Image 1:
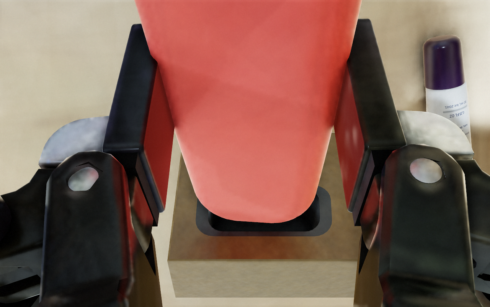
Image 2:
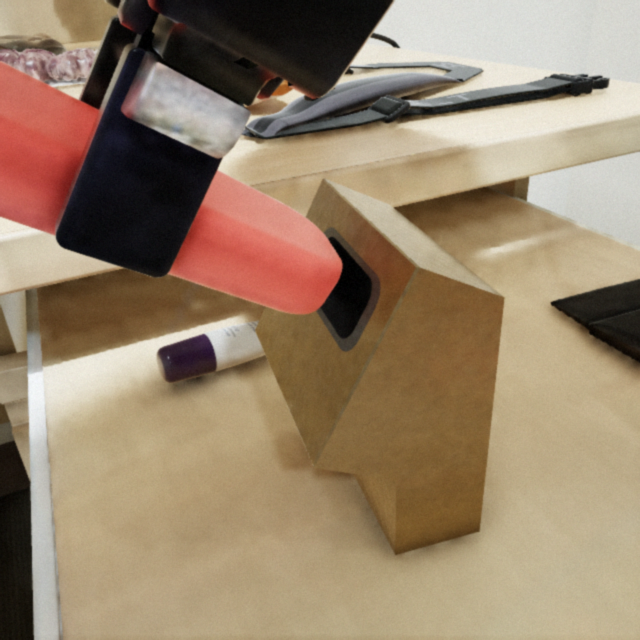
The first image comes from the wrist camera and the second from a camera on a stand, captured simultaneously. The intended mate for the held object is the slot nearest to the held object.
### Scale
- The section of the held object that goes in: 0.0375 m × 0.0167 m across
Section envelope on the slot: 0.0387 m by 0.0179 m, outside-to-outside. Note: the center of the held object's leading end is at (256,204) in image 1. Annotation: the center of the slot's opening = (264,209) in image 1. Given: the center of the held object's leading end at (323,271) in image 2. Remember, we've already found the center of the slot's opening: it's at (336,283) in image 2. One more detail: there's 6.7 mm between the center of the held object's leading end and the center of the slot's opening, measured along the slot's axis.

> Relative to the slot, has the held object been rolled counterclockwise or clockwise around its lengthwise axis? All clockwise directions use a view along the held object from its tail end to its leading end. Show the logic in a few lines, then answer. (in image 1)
Across its leading end, its midline runs from (224,202) to (288,206)
Matched to the slot, that would run from (224,205) to (288,203)
So it's rolled about 6° clockwise
So: Clockwise

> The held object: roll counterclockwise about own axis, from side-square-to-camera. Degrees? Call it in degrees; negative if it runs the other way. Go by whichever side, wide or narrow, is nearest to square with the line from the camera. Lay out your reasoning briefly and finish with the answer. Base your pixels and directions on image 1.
Across its leading end, its midline runs from (224,202) to (288,206)
Square to the camera, that would run from (224,206) to (288,203)
So it's rolled about 7° clockwise
So: -7

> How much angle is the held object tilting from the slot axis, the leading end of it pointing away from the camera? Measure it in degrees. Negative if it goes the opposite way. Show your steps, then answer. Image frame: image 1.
Leading end at (256,204)
50 mm back along its center line: (252,97)
If it were straight, that would be at (262,83)
The difference has a component of 13.3 px towards the camera
At about 2.62 px/mm, that's 13.3 / 2.62 = 5.1 mm
Its tail end leans asin(5.1 / 50) = 6° that way, so its leading end points away from the camera
So: 6

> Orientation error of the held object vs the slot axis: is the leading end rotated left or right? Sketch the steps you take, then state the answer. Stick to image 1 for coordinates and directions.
Leading end at (256,204)
50 mm back along its center line: (252,97)
If it were straight, that would be at (262,83)
The difference has a component of 9.6 px left
At about 4.11 px/mm, that's 9.6 / 4.11 = 2.3 mm
Its tail end leans asin(2.3 / 50) = 3° that way, so its leading end points right
So: Right

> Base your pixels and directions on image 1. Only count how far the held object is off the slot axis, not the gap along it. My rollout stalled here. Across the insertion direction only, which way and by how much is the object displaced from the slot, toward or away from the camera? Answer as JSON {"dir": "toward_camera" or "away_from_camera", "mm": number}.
{"dir": "toward_camera", "mm": 3.4}

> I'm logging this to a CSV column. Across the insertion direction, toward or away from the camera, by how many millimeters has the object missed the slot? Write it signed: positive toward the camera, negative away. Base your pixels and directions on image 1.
3.4

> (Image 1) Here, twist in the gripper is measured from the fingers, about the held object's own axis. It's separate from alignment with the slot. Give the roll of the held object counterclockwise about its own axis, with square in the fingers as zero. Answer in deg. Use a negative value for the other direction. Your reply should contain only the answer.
-5

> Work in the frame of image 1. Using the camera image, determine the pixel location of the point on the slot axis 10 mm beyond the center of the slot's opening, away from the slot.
(266,191)

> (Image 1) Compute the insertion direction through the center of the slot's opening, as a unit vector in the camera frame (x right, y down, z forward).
[-0.01, 0.68, 0.73]

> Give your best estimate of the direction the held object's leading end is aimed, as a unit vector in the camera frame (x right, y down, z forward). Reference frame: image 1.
[0.04, 0.61, 0.79]

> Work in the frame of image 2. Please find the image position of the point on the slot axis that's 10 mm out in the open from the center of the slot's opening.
(304,273)

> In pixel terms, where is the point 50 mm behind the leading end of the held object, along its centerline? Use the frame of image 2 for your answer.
(144,195)

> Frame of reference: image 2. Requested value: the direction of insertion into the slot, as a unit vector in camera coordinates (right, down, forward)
[0.86, 0.24, 0.44]

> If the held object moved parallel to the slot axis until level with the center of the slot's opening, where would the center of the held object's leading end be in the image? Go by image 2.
(344,278)

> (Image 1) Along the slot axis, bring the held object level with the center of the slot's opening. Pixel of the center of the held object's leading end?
(255,216)
